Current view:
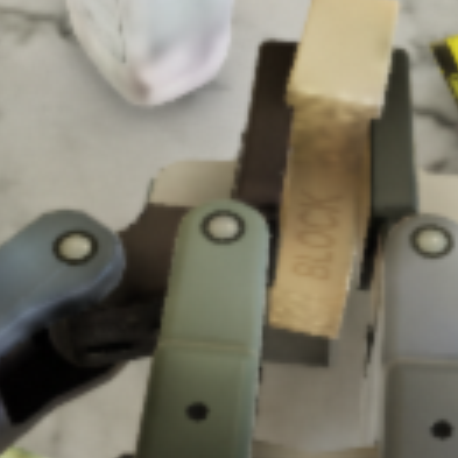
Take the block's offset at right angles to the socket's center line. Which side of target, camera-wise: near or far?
Near.
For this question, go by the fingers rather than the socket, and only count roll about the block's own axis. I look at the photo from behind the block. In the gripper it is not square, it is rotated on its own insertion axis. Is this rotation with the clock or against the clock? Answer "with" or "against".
with
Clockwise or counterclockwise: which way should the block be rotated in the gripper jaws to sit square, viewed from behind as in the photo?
Counterclockwise
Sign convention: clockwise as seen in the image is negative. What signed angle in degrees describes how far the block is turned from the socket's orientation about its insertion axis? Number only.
-7
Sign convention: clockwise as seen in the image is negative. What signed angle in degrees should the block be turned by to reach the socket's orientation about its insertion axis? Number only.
7
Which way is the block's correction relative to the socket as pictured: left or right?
Left
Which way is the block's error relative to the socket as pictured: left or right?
Right
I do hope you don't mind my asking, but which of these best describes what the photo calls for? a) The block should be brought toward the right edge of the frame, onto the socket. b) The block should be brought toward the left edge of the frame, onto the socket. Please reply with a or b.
b
